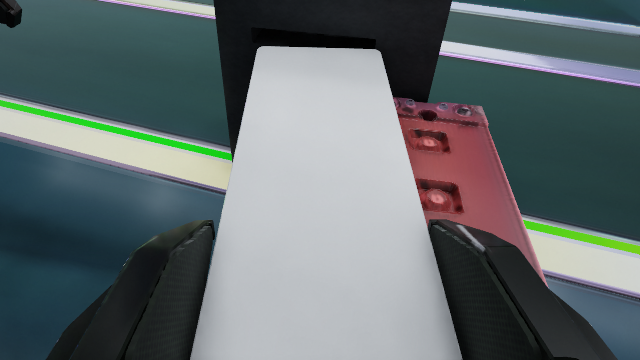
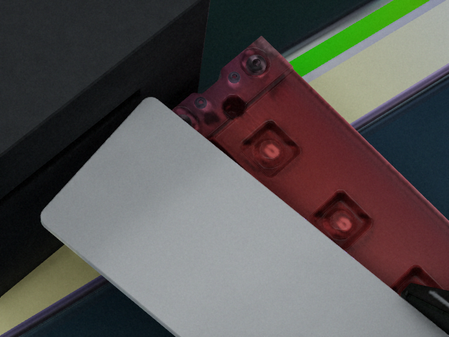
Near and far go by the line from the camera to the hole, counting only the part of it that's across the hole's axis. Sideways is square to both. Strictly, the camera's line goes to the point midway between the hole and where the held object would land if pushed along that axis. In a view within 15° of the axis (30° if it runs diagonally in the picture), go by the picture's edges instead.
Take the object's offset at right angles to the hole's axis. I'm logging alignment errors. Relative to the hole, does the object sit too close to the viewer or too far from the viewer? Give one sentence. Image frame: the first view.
It sits too far from the viewer.
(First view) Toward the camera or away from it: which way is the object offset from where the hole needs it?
Away
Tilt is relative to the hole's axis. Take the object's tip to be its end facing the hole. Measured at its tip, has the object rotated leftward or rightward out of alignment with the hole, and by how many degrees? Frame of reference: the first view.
Leftward, 10°
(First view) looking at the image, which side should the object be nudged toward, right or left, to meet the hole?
left
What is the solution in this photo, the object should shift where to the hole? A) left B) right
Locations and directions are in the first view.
A
